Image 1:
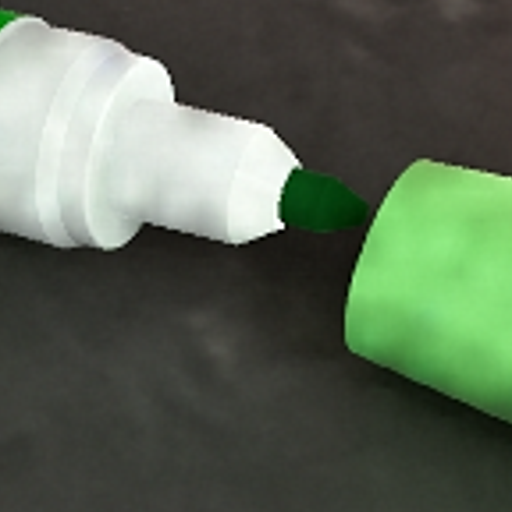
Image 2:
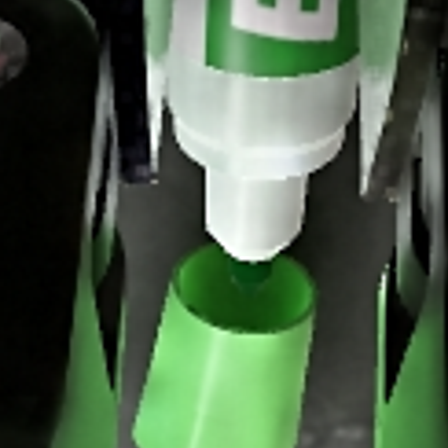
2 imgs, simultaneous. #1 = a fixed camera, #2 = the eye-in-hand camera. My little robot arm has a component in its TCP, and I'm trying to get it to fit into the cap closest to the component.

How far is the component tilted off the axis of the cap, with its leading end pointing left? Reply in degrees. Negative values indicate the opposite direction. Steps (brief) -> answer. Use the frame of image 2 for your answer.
Leading end at (248, 291)
20 mm back along its center line: (259, 124)
If it were straight, that would be at (281, 124)
The difference has a component of 21.5 px left
At about 11.03 px/mm, that's 21.5 / 11.03 = 1.9 mm
Its tail end leans asin(1.9 / 20) = 5° that way, so its leading end points right
=> -5

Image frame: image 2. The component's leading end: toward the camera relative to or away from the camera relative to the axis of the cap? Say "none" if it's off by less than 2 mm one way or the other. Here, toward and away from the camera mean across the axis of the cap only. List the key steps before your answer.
Image 2: leading end at (248, 291), cap at (245, 285)
Image 1: leading end at (366, 214), cap at (390, 257)
Let g be the gap along the axis, d the offset away from image 2's camera, and s the offset to the right in image 2
s ≈ 0.5 mm
In image 2 it looks -0.5 mm out along the axis: 0.78 g + 0.63 d = -0.5
In image 1 it looks 2.7 mm out along the axis: 0.96 g - 0.22 d - 0.16 s = 2.7
Solving: g = 2.1 mm, d = -3.4 mm
=> toward

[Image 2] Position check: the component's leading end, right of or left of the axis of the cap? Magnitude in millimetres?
right, 0.5 mm

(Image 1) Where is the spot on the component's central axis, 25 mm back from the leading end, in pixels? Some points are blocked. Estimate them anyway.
(68, 140)

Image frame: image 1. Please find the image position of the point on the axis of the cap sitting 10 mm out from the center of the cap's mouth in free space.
(270, 217)

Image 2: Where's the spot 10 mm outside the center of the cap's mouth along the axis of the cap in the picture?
(259, 208)

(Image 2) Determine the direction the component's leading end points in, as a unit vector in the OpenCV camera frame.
[-0.04, 0.91, 0.42]

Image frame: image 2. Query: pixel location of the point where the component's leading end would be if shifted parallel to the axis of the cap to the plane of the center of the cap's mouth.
(245, 307)

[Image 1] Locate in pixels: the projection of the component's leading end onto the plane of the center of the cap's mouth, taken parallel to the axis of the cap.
(392, 223)
